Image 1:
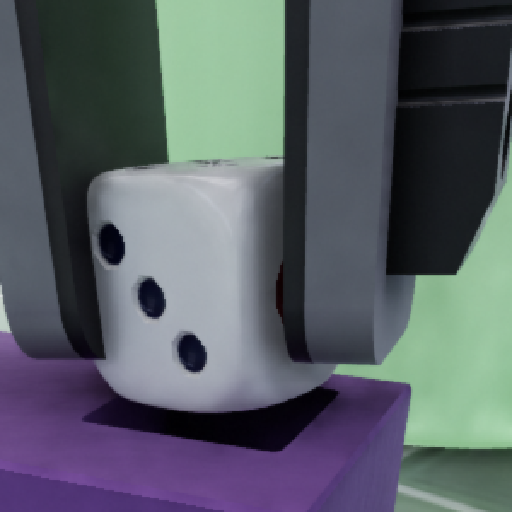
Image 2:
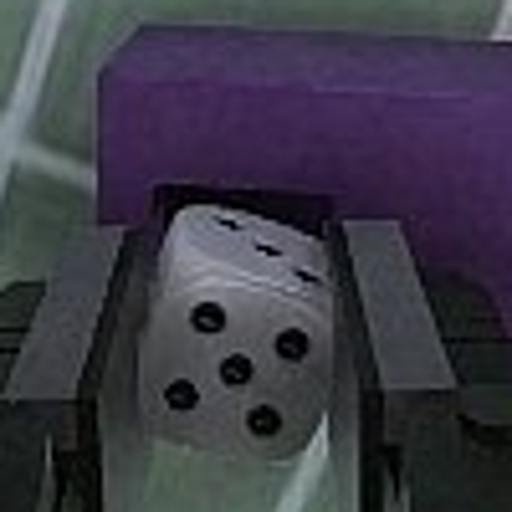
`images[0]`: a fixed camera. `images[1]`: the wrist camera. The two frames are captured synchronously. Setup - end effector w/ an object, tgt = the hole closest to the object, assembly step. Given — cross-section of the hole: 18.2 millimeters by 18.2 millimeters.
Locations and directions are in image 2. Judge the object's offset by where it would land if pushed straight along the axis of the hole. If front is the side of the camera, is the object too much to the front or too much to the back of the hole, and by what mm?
Too much to the back, 1.5 mm.
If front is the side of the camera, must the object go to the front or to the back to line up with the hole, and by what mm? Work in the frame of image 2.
To the front, 1.5 mm.
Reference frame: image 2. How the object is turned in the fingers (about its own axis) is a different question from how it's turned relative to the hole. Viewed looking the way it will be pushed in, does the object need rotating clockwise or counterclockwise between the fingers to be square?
counterclockwise
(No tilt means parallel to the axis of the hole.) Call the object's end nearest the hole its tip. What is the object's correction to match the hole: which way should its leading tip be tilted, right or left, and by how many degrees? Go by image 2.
Right, 5 degrees
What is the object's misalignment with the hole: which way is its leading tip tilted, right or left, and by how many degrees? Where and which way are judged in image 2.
Left, 5 degrees
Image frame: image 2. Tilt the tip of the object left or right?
Right
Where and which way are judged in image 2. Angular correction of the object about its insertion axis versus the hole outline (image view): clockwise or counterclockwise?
counterclockwise
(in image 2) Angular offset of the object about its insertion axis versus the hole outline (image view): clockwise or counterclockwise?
clockwise
